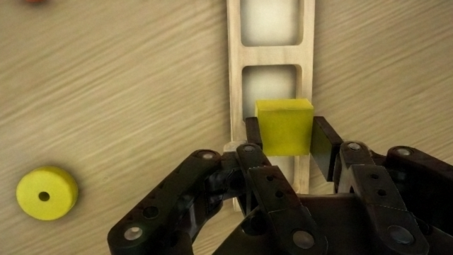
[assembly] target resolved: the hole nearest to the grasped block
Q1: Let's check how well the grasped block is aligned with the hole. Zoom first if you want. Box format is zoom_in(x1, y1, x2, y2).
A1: zoom_in(200, 10, 390, 200)
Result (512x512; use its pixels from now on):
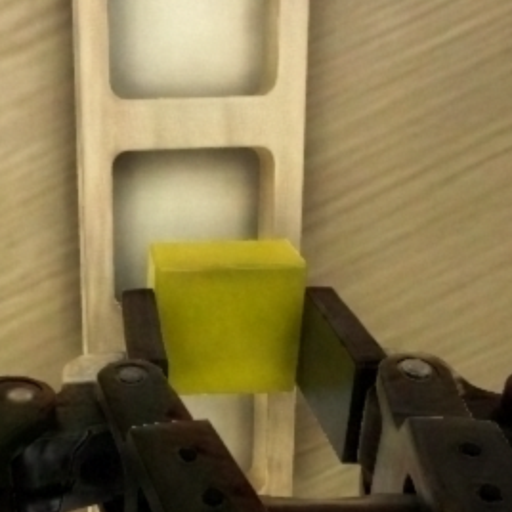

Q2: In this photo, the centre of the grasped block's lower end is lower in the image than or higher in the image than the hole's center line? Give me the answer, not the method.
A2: Lower

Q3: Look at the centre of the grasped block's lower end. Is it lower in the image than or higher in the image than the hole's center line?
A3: Lower

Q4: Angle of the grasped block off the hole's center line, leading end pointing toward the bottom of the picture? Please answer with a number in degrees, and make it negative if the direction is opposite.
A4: -11

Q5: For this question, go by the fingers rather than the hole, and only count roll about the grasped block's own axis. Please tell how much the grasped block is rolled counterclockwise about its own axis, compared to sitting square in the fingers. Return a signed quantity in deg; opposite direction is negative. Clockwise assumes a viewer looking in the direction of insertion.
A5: 0

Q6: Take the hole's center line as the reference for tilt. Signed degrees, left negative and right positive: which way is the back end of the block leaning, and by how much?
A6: -4°
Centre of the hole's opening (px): (193, 230)
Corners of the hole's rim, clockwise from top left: (111, 150), (275, 146), (270, 306), (114, 313)
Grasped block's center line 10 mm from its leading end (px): (222, 320)
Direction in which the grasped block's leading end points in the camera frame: [0.00, -0.40, 0.91]

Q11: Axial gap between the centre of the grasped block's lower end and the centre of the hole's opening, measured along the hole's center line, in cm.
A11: Hard to tell when looking along the axis: roughly 0.20 to 2.20 cm. A side view would settle it.
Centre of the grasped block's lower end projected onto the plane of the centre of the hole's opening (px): (203, 294)
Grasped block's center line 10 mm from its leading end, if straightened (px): (226, 311)
